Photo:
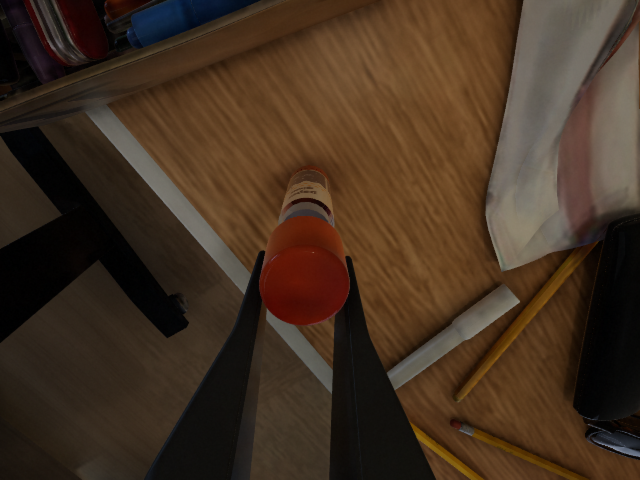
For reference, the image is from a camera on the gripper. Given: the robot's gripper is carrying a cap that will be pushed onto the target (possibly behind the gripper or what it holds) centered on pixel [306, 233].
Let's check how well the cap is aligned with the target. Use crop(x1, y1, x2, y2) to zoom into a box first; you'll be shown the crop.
crop(220, 150, 390, 320)
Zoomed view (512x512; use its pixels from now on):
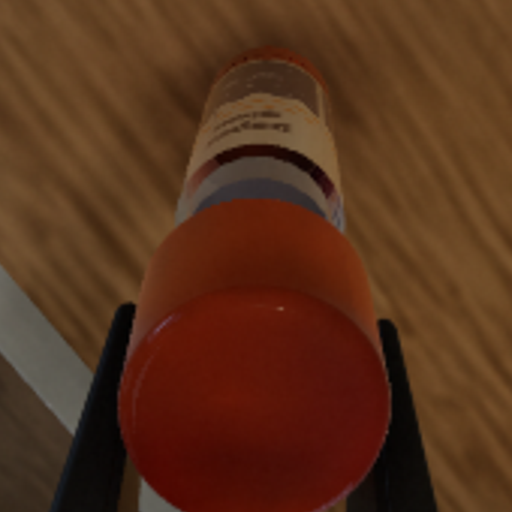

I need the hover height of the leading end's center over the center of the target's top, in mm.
31.6

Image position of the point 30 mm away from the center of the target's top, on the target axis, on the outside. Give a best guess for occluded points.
(257, 339)

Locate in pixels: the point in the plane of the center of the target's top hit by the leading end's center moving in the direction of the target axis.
(257, 218)

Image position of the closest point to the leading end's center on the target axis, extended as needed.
(257, 345)

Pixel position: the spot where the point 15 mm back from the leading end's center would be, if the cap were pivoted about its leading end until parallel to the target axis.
(254, 362)

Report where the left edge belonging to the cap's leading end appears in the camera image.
(139, 306)

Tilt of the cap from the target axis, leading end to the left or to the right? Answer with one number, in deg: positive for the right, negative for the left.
-1

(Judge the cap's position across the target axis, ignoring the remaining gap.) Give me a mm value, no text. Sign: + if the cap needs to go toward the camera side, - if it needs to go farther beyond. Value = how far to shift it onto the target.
-5.0

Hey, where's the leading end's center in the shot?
(255, 306)

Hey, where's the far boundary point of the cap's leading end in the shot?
(254, 409)

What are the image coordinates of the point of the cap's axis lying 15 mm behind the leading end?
(258, 363)

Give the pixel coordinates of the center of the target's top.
(259, 251)
